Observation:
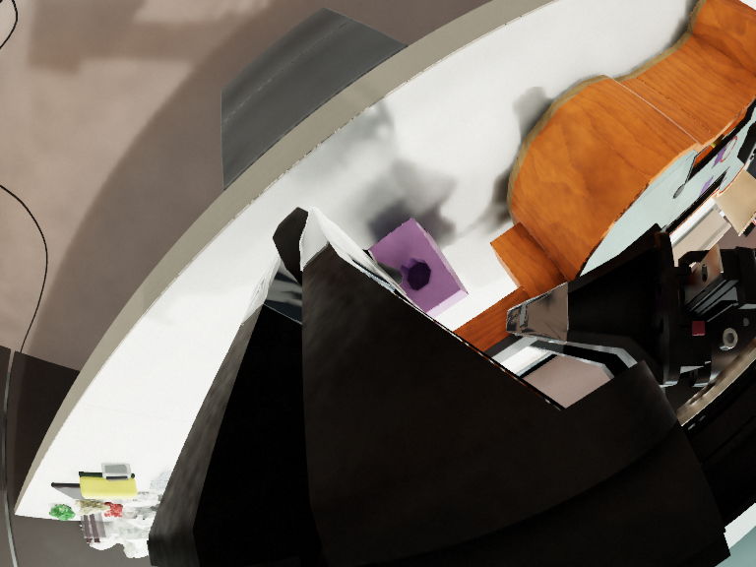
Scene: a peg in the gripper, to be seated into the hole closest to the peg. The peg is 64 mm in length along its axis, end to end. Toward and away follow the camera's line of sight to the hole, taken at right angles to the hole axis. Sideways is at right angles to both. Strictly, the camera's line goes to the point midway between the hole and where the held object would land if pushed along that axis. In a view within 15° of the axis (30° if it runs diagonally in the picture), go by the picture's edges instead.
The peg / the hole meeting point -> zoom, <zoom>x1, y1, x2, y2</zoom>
<zoom>350, 230, 470, 350</zoom>
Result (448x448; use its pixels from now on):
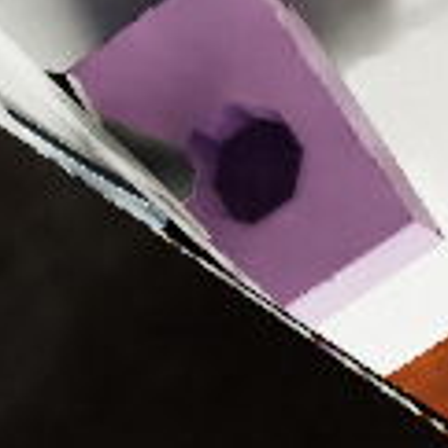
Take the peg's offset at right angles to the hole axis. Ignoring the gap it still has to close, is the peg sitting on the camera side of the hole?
No
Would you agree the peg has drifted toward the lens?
No
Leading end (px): (176,182)
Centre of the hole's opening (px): (242,162)
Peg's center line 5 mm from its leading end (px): (157,176)
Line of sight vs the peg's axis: 25°
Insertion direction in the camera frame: [0.36, 0.08, 0.93]
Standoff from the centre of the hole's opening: 2.1 mm
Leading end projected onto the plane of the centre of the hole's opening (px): (182,184)
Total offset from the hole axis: 6.9 mm
